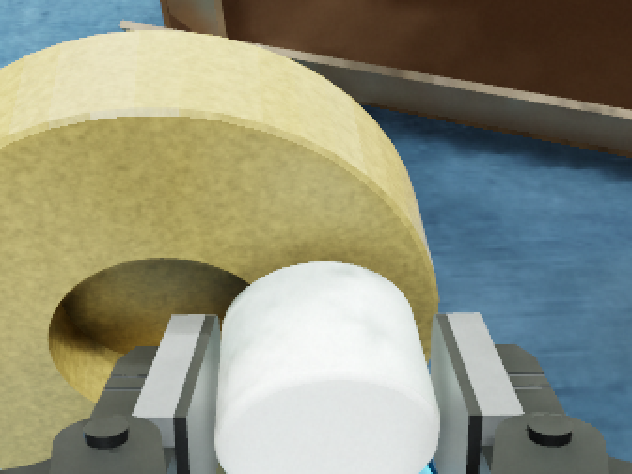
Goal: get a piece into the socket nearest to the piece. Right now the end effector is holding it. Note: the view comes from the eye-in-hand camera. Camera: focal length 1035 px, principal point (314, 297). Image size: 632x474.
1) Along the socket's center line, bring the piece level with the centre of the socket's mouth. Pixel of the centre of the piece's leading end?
(315, 314)

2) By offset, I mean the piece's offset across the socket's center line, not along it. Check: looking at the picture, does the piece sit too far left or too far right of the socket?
Too far right

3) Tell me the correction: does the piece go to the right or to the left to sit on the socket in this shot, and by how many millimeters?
To the left, 24.9 millimeters

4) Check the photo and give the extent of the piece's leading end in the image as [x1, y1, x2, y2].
[221, 259, 412, 388]

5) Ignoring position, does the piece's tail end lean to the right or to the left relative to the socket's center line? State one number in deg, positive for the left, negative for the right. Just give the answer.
0.7

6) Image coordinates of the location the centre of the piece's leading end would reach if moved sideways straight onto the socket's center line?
(165, 358)

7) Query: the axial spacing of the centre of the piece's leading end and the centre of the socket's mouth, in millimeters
3.2 mm

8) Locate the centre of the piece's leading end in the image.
(317, 328)

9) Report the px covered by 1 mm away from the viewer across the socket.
4.2

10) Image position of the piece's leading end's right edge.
(412, 324)

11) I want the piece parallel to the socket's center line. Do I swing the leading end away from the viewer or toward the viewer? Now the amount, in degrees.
away, 2.3°

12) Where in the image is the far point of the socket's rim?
(175, 418)

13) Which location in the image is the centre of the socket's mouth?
(166, 344)

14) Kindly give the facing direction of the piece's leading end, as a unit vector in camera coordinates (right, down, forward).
[-0.07, -0.72, 0.69]

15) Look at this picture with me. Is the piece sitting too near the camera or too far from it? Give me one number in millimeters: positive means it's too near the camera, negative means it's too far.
+5.2 mm

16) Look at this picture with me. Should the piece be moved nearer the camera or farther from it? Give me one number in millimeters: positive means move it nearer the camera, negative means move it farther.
-5.2 mm
